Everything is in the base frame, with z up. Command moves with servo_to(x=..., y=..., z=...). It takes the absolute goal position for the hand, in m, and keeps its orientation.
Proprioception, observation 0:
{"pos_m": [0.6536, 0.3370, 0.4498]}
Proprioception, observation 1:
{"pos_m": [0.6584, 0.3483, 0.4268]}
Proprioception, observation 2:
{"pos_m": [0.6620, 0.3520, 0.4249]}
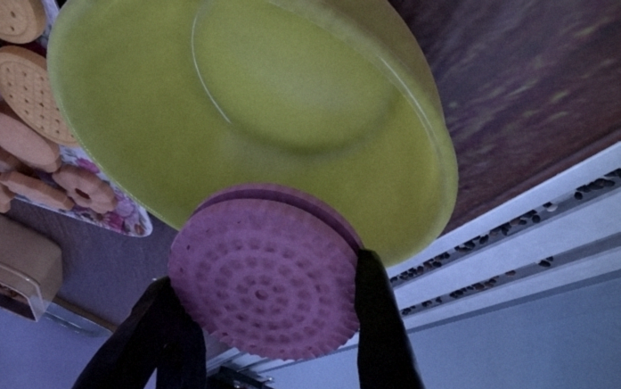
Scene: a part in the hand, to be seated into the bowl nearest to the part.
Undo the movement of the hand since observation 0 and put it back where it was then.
servo_to(x=0.6536, y=0.3370, z=0.4498)
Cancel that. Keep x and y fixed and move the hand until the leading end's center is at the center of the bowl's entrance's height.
servo_to(x=0.6620, y=0.3520, z=0.4011)
